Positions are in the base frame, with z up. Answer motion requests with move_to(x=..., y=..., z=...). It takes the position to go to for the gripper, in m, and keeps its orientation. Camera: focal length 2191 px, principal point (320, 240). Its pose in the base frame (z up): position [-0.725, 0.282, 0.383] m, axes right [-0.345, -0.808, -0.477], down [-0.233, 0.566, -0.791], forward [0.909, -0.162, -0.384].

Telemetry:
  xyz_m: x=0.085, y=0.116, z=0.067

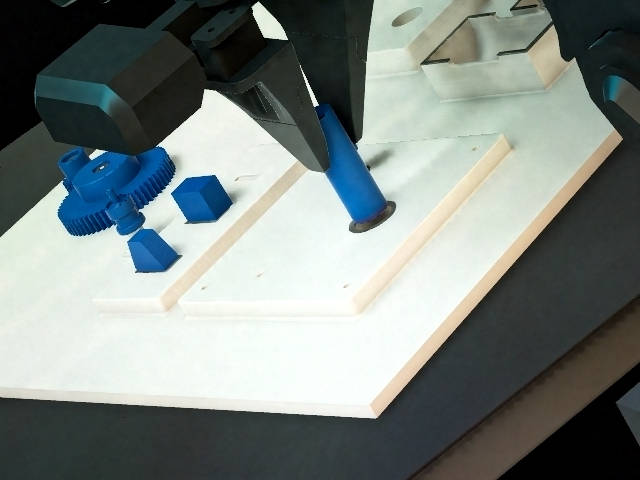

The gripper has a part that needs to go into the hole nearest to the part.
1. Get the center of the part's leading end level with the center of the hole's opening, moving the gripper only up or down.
move_to(x=0.085, y=0.116, z=0.067)
